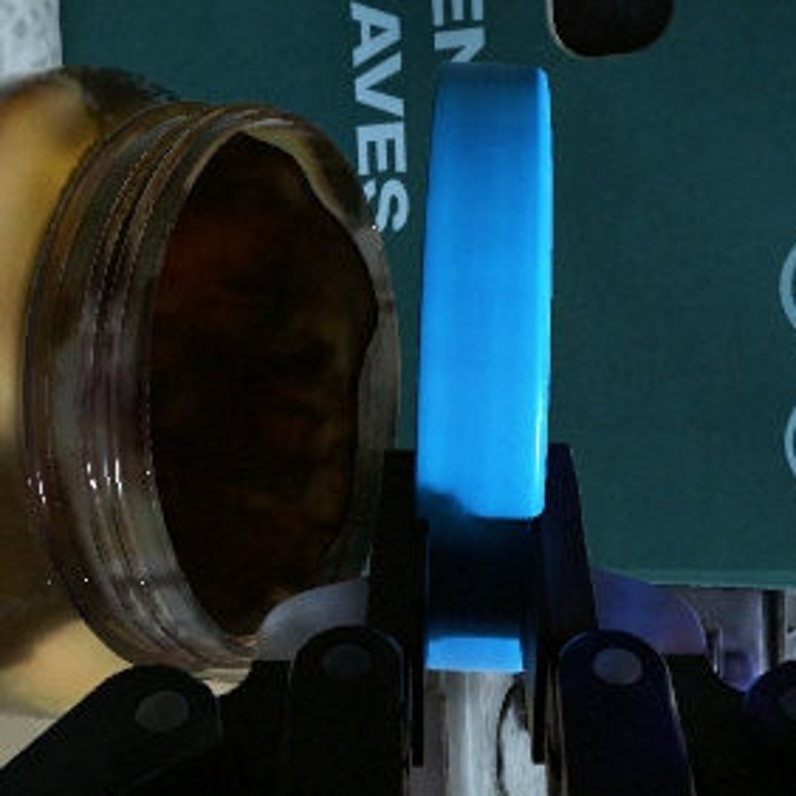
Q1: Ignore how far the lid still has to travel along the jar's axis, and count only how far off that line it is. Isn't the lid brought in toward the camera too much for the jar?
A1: No
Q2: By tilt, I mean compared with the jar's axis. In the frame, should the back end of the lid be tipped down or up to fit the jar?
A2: up
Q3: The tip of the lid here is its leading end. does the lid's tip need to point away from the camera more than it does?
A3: yes
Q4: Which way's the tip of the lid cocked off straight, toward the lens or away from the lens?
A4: Toward
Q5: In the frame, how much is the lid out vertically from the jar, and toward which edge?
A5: 2.2 mm, toward the top edge
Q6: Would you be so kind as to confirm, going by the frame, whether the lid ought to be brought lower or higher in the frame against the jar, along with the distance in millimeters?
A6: Lower, 2.2 mm
